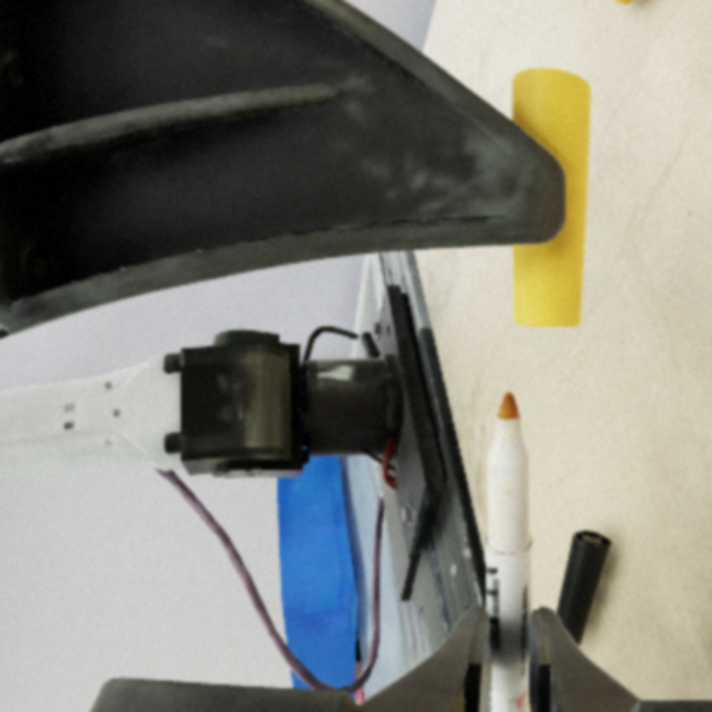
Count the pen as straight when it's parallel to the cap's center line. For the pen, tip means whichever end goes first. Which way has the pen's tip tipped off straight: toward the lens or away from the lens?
Toward the lens, by 12°.
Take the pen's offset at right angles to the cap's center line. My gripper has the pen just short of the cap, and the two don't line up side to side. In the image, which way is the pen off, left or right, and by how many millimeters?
Left, 6.3 mm
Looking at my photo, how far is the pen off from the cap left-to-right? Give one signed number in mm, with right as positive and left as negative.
-6.3 mm
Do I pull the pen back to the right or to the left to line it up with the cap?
right
